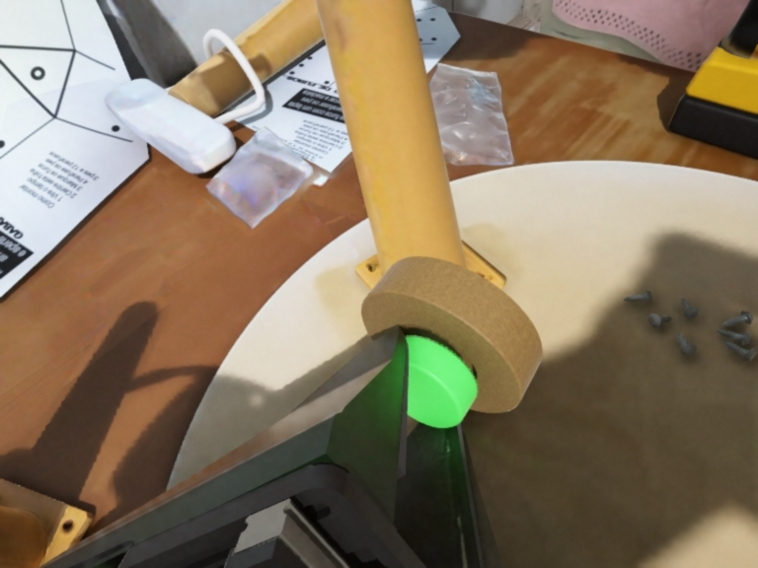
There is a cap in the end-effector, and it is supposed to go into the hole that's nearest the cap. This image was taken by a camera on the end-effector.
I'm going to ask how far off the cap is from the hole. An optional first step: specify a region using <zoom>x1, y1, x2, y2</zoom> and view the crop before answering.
<zoom>360, 260, 540, 440</zoom>
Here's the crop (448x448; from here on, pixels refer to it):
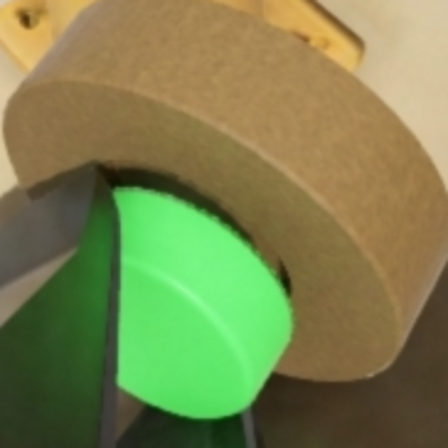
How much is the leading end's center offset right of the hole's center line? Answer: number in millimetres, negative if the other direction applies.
+2.6
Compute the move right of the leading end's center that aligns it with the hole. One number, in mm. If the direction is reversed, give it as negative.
-2.6
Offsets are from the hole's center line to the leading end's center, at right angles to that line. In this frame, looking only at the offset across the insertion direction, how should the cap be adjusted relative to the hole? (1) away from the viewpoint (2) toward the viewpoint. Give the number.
1
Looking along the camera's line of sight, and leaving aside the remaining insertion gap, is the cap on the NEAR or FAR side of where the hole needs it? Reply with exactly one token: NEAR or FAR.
NEAR
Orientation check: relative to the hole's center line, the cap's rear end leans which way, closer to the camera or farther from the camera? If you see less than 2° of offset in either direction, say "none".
Closer
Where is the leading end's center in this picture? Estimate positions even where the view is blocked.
(183, 276)
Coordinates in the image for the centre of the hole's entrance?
(185, 239)
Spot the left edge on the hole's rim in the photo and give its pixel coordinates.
(88, 175)
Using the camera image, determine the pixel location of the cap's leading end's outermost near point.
(220, 221)
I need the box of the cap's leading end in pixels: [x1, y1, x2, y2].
[82, 187, 292, 360]
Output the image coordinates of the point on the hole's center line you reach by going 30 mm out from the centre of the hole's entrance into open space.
(75, 407)
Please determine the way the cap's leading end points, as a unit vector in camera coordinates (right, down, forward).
[0.55, -0.61, 0.58]
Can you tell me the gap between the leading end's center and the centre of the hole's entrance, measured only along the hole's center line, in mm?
8.2
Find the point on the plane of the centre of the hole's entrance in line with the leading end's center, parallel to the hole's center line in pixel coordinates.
(211, 232)
